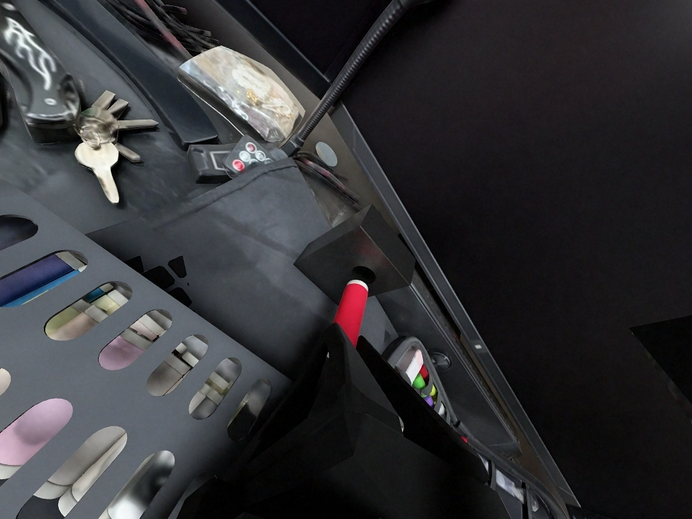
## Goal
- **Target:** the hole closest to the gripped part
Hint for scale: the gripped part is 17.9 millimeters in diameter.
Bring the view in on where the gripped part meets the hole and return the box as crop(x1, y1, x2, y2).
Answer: crop(280, 240, 390, 350)
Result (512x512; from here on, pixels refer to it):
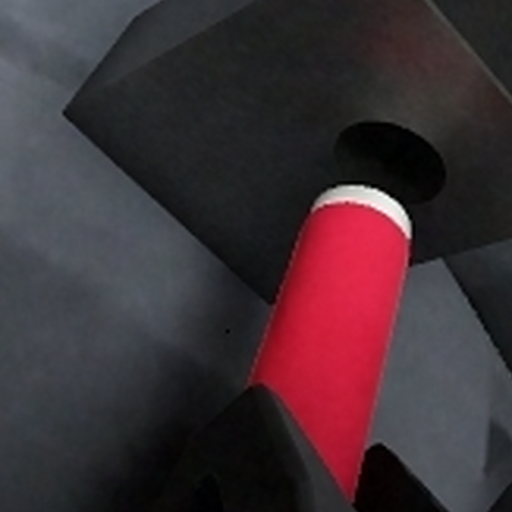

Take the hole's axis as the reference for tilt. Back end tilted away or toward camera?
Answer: toward

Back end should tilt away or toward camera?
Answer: away

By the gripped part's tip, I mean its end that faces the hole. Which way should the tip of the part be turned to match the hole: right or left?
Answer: Right

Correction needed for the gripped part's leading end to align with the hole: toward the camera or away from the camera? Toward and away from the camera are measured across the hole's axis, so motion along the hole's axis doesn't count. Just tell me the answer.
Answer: Away
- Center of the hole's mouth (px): (388, 164)
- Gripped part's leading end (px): (361, 222)
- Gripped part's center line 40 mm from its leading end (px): (303, 421)
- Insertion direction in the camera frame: [0.34, -0.65, 0.68]
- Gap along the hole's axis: 16.0 mm
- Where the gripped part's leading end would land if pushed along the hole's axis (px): (388, 155)
